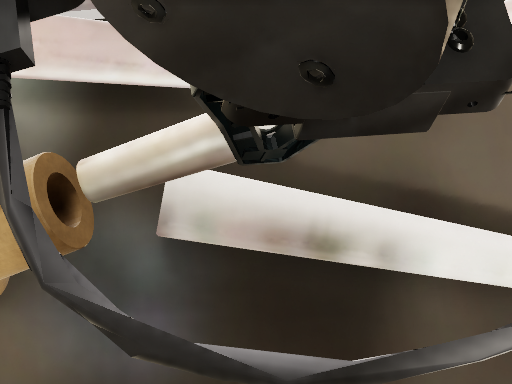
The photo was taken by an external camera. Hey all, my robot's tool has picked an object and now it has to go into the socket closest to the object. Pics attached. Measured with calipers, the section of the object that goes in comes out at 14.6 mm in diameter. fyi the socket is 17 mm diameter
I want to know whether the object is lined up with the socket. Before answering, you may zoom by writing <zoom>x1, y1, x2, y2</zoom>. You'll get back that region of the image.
<zoom>0, 40, 290, 330</zoom>
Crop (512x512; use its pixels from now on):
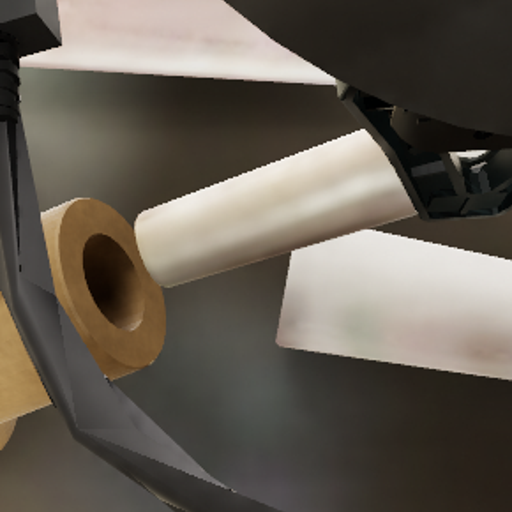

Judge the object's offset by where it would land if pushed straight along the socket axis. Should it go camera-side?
Yes.

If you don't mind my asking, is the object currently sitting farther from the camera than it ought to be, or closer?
farther

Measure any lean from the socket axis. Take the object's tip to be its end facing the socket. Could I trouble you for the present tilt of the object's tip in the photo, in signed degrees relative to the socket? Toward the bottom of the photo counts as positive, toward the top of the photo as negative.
-4°

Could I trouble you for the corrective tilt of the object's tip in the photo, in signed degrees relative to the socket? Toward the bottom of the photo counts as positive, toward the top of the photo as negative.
+4°

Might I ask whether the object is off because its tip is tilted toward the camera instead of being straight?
Yes

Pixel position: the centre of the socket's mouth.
[113, 282]

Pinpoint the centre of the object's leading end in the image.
[150, 251]

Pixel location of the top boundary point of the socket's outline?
[93, 234]

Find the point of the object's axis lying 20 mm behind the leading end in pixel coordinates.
[261, 214]

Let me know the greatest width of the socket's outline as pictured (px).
104

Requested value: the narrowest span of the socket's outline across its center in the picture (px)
51

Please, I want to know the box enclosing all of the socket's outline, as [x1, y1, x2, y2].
[82, 233, 144, 330]

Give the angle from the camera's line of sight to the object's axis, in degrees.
74

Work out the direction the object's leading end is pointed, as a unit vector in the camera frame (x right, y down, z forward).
[-0.94, 0.31, 0.17]

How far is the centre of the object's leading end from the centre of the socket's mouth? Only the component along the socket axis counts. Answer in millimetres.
6.6 mm

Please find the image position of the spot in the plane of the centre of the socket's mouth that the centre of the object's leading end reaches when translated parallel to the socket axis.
[118, 264]

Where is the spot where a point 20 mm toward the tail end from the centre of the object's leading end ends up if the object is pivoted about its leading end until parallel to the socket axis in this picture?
[251, 210]
